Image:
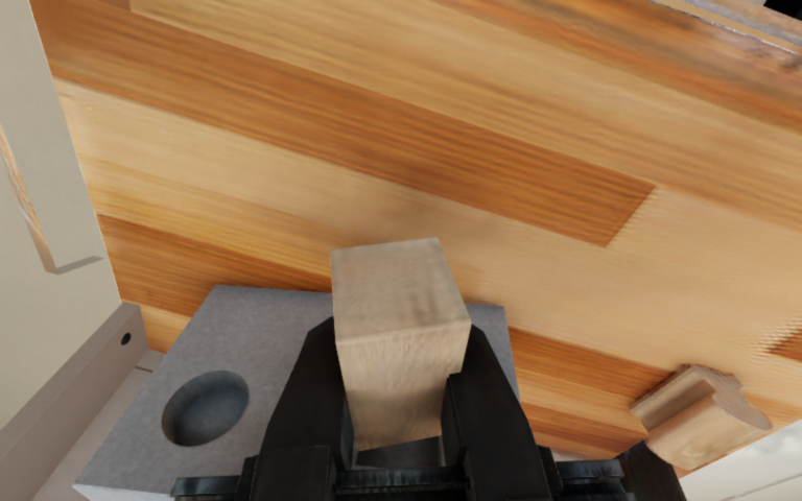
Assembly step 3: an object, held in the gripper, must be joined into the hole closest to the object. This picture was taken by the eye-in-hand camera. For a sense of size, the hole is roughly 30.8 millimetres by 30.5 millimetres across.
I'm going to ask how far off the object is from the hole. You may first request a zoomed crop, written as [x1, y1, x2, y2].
[270, 131, 640, 501]
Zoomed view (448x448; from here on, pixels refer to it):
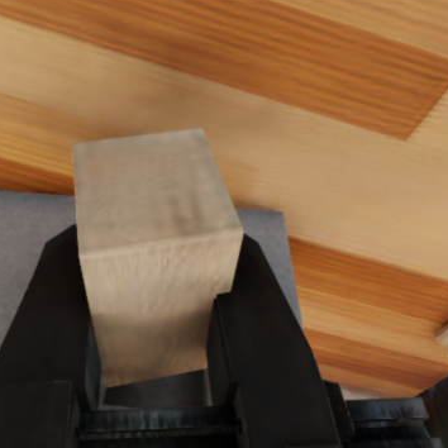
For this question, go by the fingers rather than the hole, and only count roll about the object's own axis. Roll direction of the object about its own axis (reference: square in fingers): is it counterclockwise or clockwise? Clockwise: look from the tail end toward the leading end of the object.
Counterclockwise
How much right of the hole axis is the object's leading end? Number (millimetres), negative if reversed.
-1.8
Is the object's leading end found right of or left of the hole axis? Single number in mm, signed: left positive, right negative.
1.8
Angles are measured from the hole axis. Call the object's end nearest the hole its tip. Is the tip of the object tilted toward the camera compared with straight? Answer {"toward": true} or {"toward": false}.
{"toward": false}
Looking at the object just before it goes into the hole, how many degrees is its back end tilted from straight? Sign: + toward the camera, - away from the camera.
+5.1°
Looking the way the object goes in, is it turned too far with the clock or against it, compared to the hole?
Against it
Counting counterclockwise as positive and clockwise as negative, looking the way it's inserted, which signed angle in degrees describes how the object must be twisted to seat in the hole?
-15.9°
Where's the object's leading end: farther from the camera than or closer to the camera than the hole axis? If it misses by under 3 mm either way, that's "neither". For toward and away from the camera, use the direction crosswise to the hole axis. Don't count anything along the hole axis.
neither
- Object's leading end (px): (151, 325)
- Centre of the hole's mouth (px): (156, 354)
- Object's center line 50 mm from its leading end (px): (149, 217)
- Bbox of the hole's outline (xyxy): [96, 304, 207, 415]
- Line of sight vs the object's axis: 25.1°
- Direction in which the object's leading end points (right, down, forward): [-0.01, 0.73, 0.68]
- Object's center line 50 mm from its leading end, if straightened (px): (151, 201)
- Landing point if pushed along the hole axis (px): (150, 347)
